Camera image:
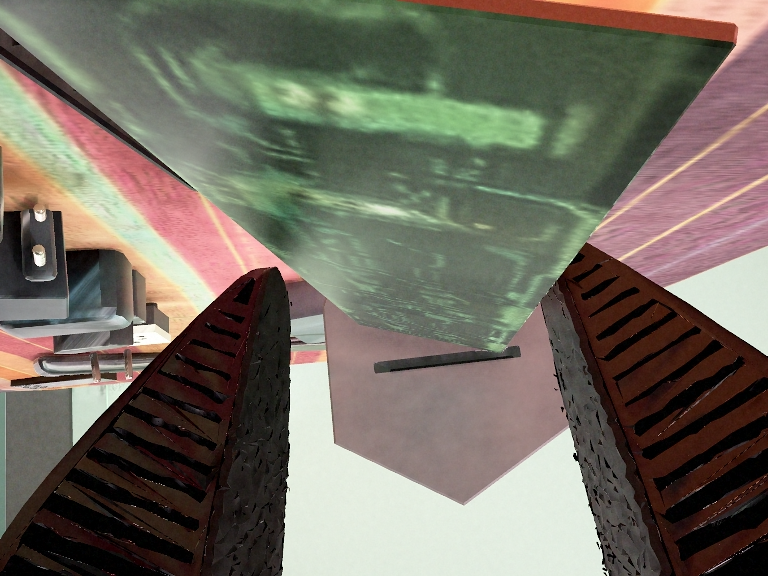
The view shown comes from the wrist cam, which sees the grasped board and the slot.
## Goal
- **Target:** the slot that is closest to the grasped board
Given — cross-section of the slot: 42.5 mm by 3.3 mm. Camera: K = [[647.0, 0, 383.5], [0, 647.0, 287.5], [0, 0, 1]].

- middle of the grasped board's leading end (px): (429, 336)
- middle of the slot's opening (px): (446, 359)
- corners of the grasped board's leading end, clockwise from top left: (359, 320), (502, 349), (501, 353), (358, 324)
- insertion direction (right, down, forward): [0.14, 0.18, 0.97]
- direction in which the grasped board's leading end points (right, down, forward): [0.12, 0.18, 0.98]
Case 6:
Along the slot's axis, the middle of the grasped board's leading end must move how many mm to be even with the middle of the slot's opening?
Unclear from nearly end-on: probably 2 to 22 mm. A side view would settle it.
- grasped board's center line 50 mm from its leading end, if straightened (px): (410, 310)
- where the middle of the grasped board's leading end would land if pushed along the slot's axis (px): (431, 340)
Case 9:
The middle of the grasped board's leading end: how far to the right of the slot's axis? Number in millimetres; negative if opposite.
-4
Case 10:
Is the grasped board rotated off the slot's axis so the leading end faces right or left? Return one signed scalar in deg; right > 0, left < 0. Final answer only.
-2
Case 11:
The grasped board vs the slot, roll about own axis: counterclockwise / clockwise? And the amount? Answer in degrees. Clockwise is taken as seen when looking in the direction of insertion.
clockwise, 18°
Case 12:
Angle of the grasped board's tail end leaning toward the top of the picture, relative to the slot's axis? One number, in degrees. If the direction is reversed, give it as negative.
0
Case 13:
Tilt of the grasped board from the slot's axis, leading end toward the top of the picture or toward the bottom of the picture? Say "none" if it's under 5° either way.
none
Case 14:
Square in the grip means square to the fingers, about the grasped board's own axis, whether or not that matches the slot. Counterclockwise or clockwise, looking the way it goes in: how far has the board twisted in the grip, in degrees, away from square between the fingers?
clockwise, 18 degrees
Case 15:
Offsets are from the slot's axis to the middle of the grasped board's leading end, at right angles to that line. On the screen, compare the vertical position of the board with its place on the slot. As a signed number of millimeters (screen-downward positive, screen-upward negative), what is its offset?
-6 mm
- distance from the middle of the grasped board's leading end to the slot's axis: 7 mm
